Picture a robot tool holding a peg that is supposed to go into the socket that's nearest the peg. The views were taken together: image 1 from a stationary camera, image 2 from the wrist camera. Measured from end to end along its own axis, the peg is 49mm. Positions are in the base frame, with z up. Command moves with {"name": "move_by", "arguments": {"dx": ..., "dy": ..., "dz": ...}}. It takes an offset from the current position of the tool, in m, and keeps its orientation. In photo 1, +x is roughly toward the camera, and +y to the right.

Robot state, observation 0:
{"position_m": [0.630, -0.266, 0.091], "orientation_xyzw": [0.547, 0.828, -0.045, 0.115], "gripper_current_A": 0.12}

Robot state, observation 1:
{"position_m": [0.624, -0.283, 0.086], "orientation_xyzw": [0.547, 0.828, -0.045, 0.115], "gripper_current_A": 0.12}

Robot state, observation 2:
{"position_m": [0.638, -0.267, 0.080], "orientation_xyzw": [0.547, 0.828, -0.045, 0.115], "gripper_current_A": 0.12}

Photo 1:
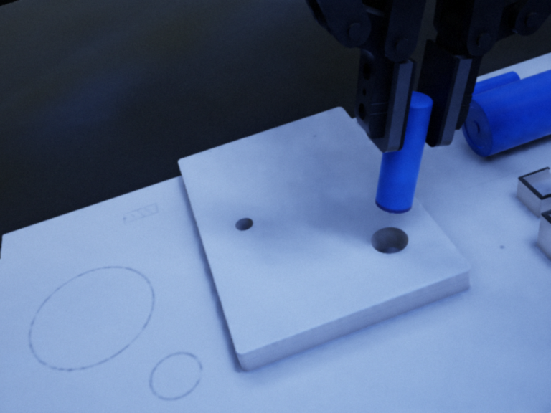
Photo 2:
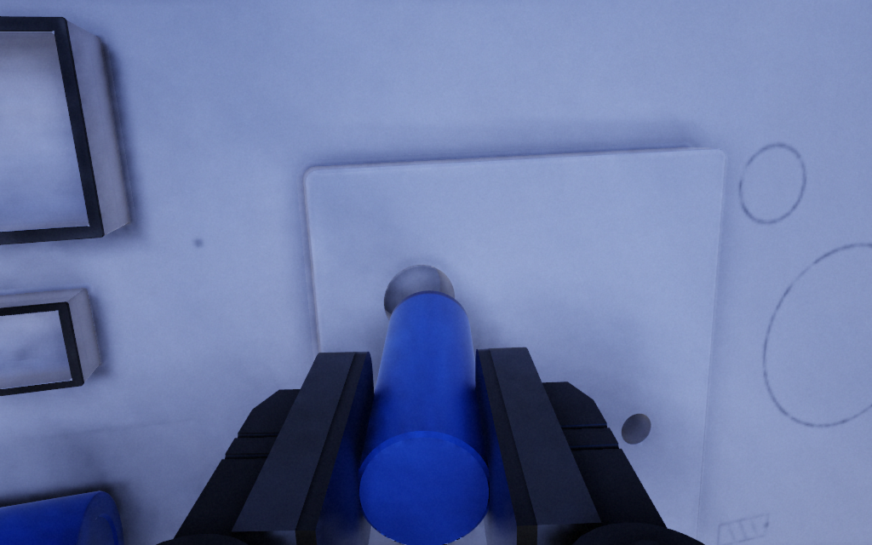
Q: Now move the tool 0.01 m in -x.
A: {"name": "move_by", "arguments": {"dx": -0.010, "dy": 0.000, "dz": 0.000}}

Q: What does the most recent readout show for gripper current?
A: 0.12 A

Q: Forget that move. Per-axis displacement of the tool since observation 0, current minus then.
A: [0.008, -0.001, -0.011]
